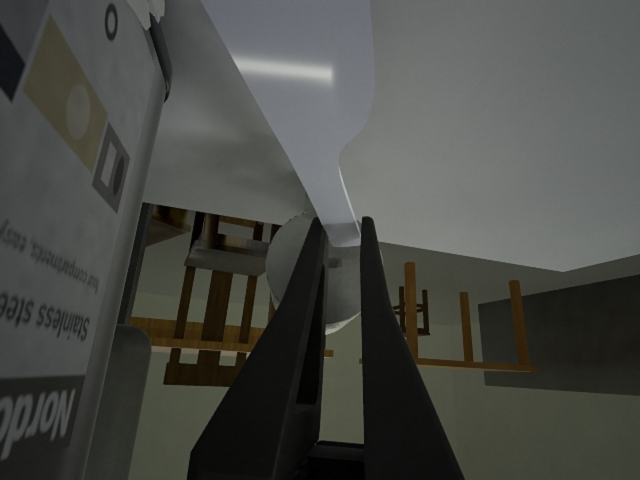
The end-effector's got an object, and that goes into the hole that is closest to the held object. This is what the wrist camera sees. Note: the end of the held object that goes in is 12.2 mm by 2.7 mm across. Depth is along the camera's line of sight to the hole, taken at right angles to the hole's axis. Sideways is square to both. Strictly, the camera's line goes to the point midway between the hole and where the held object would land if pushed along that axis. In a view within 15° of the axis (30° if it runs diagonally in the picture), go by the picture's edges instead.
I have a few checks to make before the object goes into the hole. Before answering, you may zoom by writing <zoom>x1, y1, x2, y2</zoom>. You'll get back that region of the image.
<zoom>270, 170, 410, 310</zoom>
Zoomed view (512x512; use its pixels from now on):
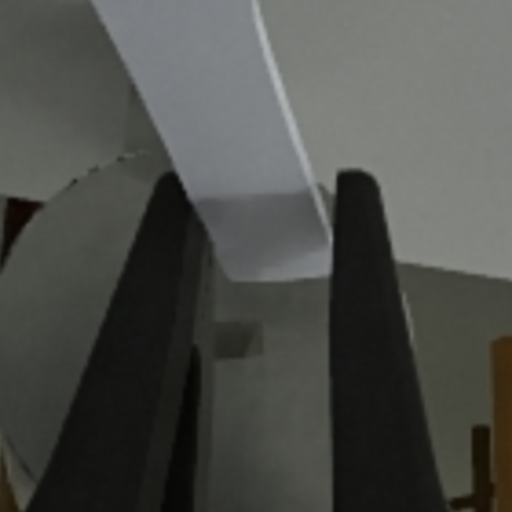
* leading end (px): (284, 273)
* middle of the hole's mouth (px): (201, 341)
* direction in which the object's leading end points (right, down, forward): [0.13, 0.23, 0.96]
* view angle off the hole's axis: 16.2°
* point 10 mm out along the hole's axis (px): (210, 317)
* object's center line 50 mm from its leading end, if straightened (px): (376, 75)
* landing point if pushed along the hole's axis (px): (274, 293)
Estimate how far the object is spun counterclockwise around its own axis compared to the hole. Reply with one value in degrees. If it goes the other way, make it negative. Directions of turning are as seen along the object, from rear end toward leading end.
-1.2
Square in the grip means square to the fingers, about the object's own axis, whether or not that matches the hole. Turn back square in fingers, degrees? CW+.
+4.9°
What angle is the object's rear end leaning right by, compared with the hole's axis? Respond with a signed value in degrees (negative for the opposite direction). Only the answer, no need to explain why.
-9.1
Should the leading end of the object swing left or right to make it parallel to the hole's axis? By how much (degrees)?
left, 9.1°
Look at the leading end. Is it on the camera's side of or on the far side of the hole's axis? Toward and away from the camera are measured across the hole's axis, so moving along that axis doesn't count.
far side
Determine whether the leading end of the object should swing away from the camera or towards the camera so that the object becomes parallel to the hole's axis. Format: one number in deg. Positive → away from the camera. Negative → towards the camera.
-9.4
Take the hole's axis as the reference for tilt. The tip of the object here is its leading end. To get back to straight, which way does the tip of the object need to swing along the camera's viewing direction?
Toward the camera
